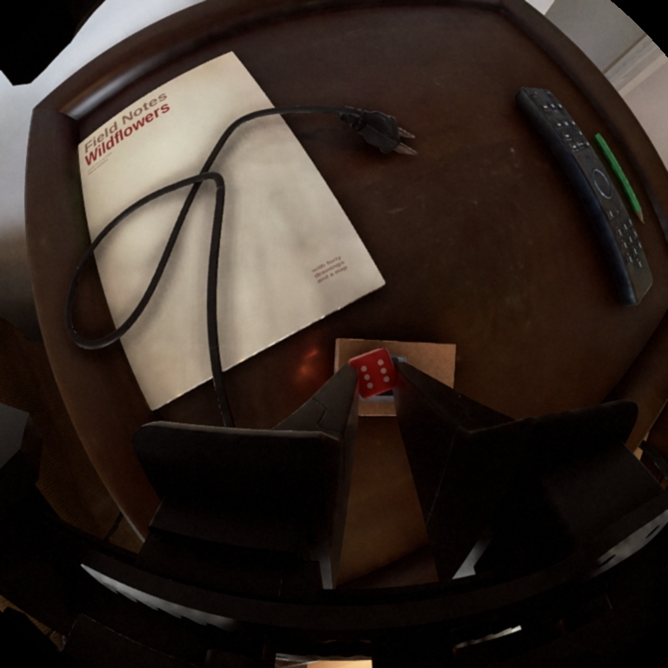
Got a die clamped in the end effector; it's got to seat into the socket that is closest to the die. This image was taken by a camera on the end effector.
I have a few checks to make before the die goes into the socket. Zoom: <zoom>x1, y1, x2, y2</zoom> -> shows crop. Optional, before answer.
<zoom>300, 300, 440, 440</zoom>
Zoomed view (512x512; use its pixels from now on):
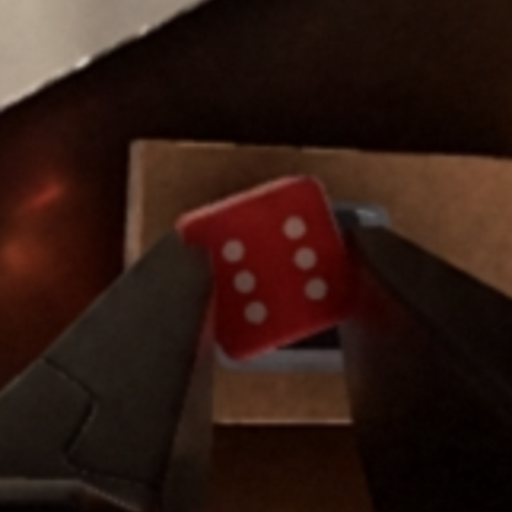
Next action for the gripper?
Tilt the die's rear end 3° right, pivoting on its leading end. Twist it 23° clockwise, as seen from its rear end. Shift the die 6 mm right and 3 mm down in the image. Then guide it straight in.
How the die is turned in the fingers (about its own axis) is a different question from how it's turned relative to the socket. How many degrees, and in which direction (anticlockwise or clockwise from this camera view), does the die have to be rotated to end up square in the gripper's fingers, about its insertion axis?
20°, clockwise
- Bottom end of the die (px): [255, 259]
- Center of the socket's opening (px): [304, 286]
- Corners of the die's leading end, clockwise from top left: [168, 219], [294, 172], [339, 298], [215, 346]
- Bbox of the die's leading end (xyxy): [168, 172, 339, 346]
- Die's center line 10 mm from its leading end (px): [268, 267]
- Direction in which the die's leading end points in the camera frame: [-0.01, 0.05, 1.00]
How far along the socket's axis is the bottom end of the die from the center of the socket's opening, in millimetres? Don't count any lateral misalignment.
Hard to tell when looking along the axis: roughly 0 to 8 mm. A look from the side would settle it.
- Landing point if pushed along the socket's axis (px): [253, 258]
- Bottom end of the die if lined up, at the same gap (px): [307, 288]
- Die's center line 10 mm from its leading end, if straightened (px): [273, 269]
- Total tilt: 3°
